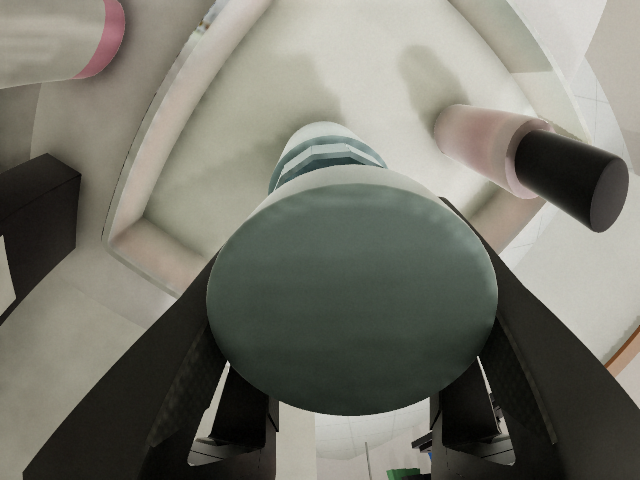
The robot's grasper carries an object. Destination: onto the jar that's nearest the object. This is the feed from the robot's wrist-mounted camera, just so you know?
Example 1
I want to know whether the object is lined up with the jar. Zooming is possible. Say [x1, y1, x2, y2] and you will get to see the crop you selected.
[140, 80, 510, 450]
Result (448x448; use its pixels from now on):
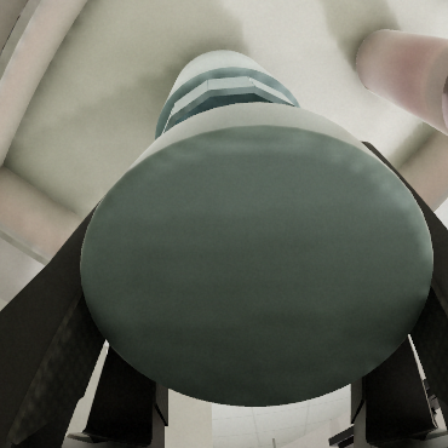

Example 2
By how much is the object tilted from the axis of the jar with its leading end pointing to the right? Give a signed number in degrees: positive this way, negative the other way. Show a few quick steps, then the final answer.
Leading end at [256, 242]
10 mm back along its center line: [257, 285]
If it were straight, that would be at [266, 290]
The difference has a component of 7.8 px to the left
At about 7.98 px/mm, that's 7.8 / 7.98 = 1.0 mm
Its back end leans asin(1.0 / 10) = 6° that way, so its leading end points to the right
So: 6

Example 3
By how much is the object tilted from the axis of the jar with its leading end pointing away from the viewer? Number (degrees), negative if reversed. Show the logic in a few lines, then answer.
Leading end at [256, 242]
10 mm back along its center line: [257, 285]
If it were straight, that would be at [266, 290]
The difference has a component of 5.7 px toward the viewer
At about 5.47 px/mm, that's 5.7 / 5.47 = 1.0 mm
Its back end leans asin(1.0 / 10) = 6° that way, so its leading end points away from the viewer
So: 6

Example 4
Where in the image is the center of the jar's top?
[237, 167]

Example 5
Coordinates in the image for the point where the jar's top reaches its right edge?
[316, 151]

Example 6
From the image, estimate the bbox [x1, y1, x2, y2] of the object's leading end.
[120, 101, 390, 336]

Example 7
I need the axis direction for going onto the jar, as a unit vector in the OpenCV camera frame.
[-0.04, -0.48, 0.88]

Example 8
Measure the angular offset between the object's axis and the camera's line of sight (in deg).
33

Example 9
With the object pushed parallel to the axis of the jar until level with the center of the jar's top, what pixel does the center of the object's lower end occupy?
[239, 168]
